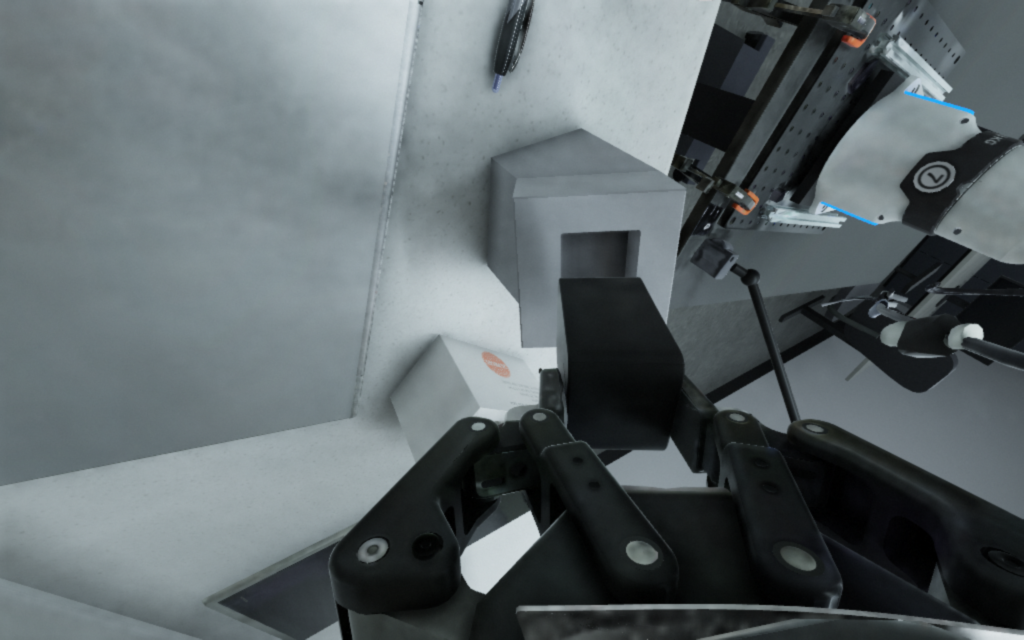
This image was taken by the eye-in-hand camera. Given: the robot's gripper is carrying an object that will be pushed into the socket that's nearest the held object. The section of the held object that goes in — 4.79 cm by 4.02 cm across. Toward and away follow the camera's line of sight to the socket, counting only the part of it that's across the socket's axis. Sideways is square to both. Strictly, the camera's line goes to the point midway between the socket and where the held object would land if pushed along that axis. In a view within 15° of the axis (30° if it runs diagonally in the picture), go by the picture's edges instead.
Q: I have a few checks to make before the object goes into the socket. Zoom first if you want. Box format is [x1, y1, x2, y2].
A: [430, 170, 710, 450]
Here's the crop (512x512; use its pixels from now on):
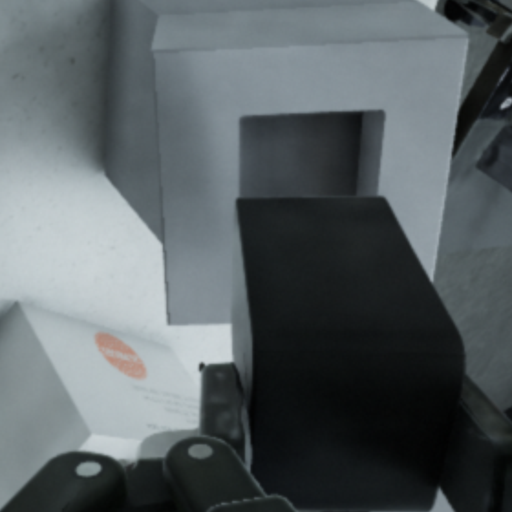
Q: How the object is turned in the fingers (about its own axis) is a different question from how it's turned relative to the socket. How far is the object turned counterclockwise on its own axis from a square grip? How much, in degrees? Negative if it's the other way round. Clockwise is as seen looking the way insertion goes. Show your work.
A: Across its leading end, its midline runs from (231, 263) to (371, 263)
Square in the fingers, that would run from (231, 263) to (371, 262)
So it's rolled about 0°
Answer: 0
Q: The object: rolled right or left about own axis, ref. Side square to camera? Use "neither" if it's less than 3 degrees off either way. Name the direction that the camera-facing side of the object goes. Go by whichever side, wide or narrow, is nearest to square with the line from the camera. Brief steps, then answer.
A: Across its leading end, its midline runs from (231, 263) to (371, 263)
Square to the camera, that would run from (234, 279) to (370, 245)
So it's rolled about 16° right
Answer: right
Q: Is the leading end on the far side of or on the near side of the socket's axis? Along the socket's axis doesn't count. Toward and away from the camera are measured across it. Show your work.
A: Leading end at (301, 263), socket at (308, 191)
Gap along the axis ≈ 31.0 mm
Pushed straight in, it lands at (289, 217)
Its miss has a component of 19.5 px to the far side
Scale that way ≈ 2.79 px/mm
Offset = 19.5 / 2.79 = 7.0 mm
Answer: far side
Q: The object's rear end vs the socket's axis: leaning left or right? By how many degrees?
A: 0 degrees
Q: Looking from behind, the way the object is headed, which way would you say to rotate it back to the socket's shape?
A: Counterclockwise.
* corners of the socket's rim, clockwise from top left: (239, 115), (386, 109), (371, 260), (239, 263)
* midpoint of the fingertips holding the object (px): (327, 402)
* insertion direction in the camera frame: [0.05, -0.50, 0.87]
